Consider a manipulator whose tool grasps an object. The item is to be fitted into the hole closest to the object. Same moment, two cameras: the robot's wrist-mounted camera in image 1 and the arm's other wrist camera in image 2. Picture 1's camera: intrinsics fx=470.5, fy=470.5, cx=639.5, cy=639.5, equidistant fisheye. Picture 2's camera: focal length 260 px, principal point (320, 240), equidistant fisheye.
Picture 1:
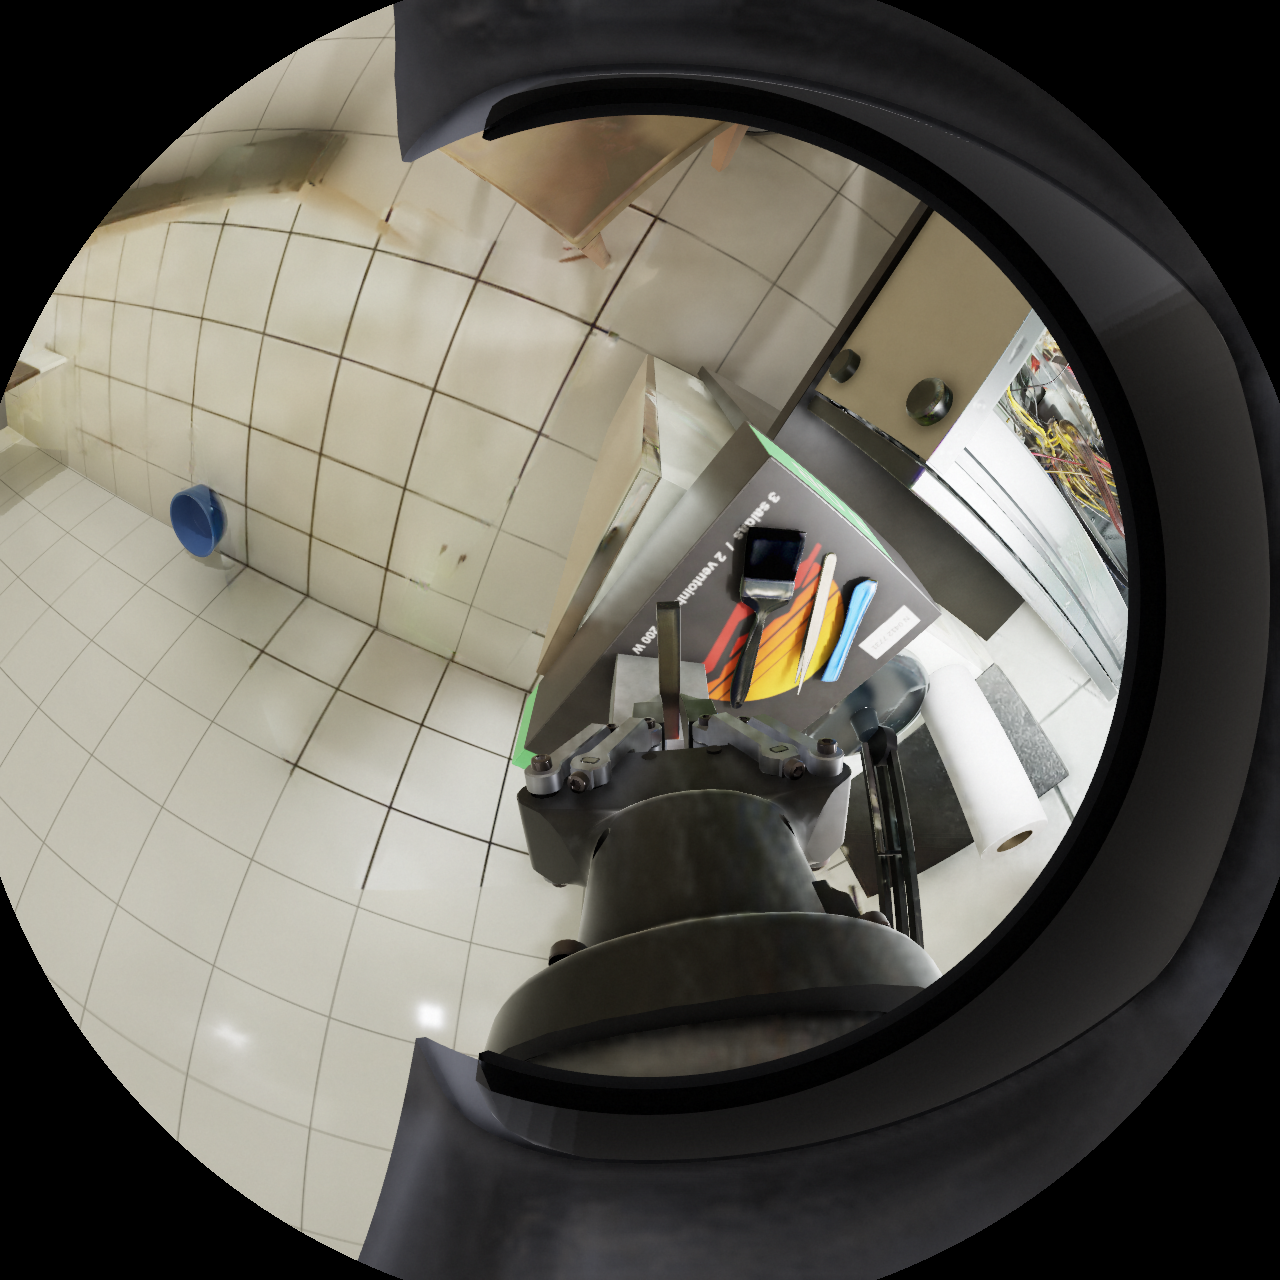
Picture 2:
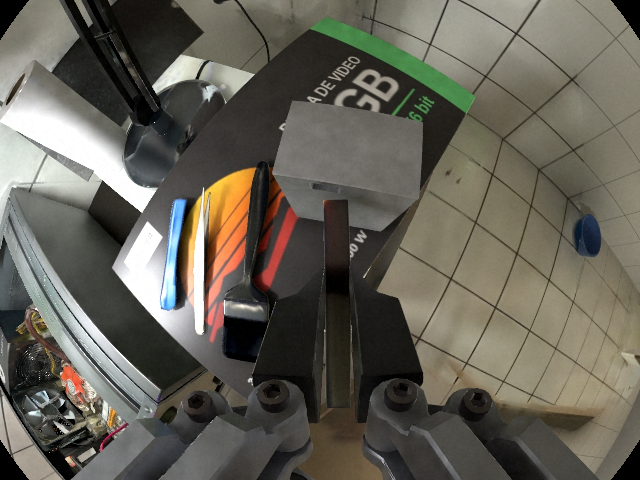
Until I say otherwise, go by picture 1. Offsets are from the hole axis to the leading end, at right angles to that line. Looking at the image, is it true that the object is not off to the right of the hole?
Yes

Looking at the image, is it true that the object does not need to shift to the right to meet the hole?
No

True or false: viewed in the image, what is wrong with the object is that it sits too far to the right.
False

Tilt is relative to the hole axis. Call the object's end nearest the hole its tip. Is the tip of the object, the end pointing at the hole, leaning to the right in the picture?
Yes

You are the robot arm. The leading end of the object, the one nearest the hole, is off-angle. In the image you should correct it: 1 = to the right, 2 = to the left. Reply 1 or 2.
2

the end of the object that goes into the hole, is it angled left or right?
right

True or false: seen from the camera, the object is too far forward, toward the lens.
False

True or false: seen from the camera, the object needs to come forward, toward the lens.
True

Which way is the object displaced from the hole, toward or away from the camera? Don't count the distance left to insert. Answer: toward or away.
away
